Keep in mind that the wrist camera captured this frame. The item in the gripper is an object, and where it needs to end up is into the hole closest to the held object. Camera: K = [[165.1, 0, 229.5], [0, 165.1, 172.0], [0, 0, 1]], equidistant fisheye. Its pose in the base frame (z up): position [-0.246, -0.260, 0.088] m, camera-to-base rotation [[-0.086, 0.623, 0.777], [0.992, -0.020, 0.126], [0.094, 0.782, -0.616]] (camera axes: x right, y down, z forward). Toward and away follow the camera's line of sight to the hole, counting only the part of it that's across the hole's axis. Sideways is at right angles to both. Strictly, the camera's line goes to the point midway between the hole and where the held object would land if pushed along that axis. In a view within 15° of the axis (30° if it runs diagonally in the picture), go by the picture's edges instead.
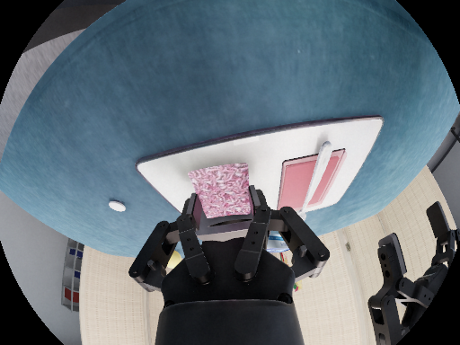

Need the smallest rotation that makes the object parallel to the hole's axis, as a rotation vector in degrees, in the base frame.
[-2, 8, 5]
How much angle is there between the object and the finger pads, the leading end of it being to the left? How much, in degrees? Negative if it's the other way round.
0
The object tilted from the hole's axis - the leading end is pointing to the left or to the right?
left
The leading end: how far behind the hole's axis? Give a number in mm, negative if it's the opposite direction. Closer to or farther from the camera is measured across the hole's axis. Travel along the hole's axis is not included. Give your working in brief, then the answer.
Leading end at (228, 215), hole at (230, 222)
Gap along the axis ≈ 9.9 mm
Pushed straight in, it lands at (230, 218)
Its miss has a component of 3.2 px away from the viewer
Scale that way ≈ 0.69 px/mm
Offset = 3.2 / 0.69 = 4.6 mm
So: 4.6
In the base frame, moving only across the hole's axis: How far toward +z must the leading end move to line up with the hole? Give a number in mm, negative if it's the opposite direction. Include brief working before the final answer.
Move to the right ≈ -2.1 mm, along [-0.26, 0.89, -0.38]
Move away from the viewer ≈ -4.6 mm, along [0.11, -0.36, -0.93]
z: -2.1 × -0.38 + -4.6 × -0.93 = 5.1 mm
So: 5.1
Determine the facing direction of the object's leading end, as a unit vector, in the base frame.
[0.97, 0.19, 0.14]
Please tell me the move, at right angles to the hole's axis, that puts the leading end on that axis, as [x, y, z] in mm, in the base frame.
[0.1, -0.3, 5.0]
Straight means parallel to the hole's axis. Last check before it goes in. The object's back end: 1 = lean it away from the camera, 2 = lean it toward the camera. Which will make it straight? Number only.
2
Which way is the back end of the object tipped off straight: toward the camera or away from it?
The back end is tipped away from the camera.
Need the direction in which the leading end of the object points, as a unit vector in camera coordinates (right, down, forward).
[0.11, 0.71, 0.70]
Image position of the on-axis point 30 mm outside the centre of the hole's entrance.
(225, 213)
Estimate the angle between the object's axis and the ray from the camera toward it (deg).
31°
